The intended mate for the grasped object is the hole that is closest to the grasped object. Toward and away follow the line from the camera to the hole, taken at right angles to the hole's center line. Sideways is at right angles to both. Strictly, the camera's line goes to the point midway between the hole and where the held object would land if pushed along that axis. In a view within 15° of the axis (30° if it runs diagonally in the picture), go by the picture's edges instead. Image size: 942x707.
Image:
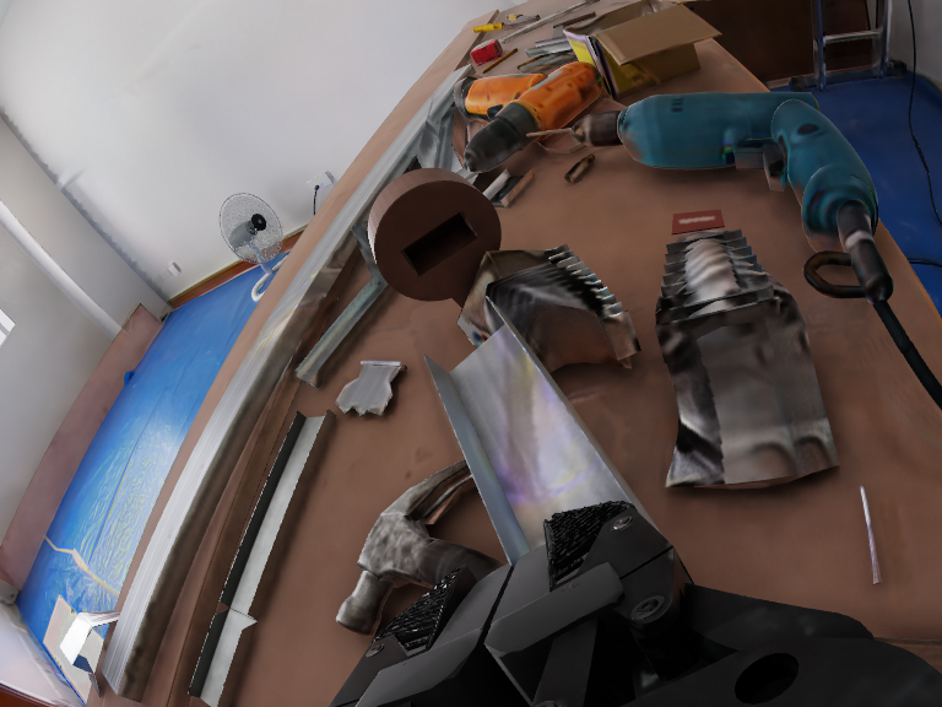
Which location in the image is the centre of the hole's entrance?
(439, 244)
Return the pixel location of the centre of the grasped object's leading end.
(467, 336)
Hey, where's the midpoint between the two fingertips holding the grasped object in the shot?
(522, 570)
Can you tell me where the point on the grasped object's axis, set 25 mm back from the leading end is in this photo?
(482, 364)
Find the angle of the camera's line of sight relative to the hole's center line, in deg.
27
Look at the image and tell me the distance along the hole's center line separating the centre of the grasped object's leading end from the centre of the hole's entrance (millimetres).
68.5
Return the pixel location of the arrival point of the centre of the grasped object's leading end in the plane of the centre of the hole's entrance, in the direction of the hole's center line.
(434, 276)
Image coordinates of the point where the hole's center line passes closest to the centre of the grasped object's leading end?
(475, 298)
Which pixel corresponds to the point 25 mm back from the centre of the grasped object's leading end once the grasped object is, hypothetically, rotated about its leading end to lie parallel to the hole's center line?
(482, 365)
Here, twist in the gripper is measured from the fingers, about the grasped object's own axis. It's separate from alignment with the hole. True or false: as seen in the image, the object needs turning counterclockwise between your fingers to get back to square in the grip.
False
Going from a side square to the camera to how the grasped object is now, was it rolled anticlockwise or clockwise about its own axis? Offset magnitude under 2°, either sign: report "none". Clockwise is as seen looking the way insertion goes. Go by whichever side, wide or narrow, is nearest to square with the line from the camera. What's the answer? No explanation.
anticlockwise
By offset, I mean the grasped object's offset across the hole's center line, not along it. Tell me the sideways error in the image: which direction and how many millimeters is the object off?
Left, 13.1 mm
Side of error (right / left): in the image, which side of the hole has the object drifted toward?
Left
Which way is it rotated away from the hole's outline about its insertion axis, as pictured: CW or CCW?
CCW
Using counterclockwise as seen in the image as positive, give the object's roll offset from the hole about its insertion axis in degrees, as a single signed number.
10
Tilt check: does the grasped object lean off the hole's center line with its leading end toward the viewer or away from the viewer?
away
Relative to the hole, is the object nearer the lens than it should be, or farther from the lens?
Farther
